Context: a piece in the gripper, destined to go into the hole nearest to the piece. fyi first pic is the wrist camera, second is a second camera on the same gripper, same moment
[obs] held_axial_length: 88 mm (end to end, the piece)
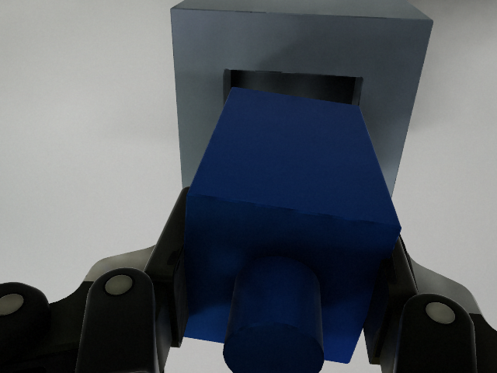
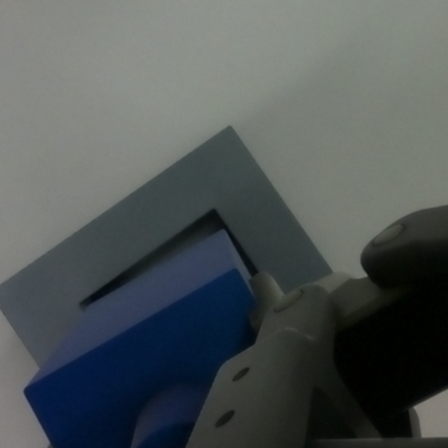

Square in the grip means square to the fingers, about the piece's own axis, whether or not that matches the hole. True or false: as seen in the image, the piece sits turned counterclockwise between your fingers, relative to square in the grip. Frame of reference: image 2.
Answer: False

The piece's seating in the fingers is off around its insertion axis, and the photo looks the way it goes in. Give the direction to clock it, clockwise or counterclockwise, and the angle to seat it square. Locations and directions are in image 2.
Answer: counterclockwise, 6°

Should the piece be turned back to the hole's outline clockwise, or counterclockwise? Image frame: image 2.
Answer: counterclockwise

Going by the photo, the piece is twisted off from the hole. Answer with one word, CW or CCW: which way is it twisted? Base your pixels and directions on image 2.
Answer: CW
